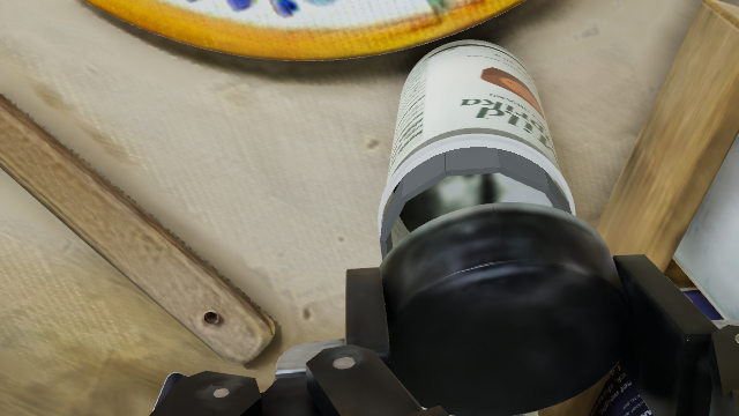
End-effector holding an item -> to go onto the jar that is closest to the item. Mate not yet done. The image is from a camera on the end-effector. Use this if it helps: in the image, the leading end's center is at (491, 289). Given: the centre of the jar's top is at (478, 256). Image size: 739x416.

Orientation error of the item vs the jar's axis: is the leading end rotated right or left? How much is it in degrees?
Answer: Left, 5.3 degrees
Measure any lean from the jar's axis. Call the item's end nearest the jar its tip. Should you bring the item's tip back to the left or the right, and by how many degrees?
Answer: The right, 5.3°
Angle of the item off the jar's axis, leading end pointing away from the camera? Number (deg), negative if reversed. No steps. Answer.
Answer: -17.2
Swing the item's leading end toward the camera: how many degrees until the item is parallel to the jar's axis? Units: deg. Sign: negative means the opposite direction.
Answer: -17.2
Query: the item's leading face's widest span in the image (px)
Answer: 244 px
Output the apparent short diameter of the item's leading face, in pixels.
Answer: 156 px
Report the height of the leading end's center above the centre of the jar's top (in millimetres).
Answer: 13.8 mm
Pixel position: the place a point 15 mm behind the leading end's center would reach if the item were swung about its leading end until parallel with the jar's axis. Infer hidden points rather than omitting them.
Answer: (495, 330)
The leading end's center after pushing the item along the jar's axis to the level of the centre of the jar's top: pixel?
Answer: (488, 256)
